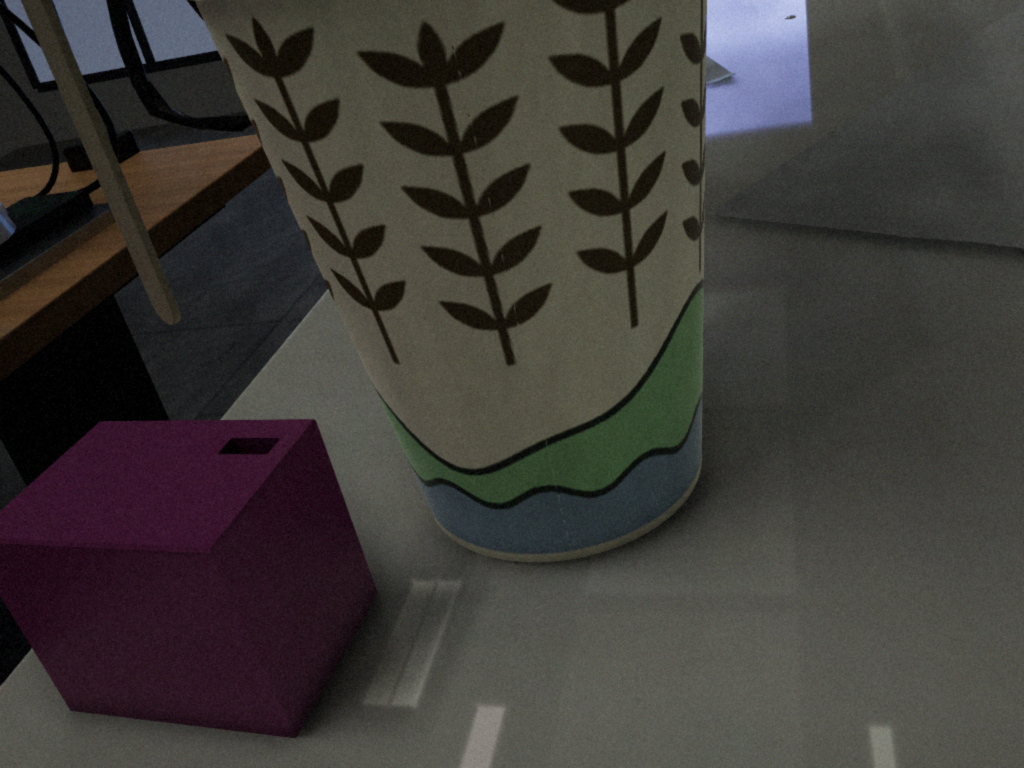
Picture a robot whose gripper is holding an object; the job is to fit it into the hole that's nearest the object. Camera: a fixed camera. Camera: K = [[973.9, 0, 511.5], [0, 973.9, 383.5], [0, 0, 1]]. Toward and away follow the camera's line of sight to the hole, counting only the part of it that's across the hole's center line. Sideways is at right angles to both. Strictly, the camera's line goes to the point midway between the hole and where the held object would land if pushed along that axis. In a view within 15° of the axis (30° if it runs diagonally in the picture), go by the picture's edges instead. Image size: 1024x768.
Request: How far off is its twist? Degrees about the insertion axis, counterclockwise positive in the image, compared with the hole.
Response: -26
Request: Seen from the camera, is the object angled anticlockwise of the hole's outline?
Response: No
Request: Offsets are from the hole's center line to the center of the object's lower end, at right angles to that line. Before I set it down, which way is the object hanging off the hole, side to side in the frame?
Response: Left
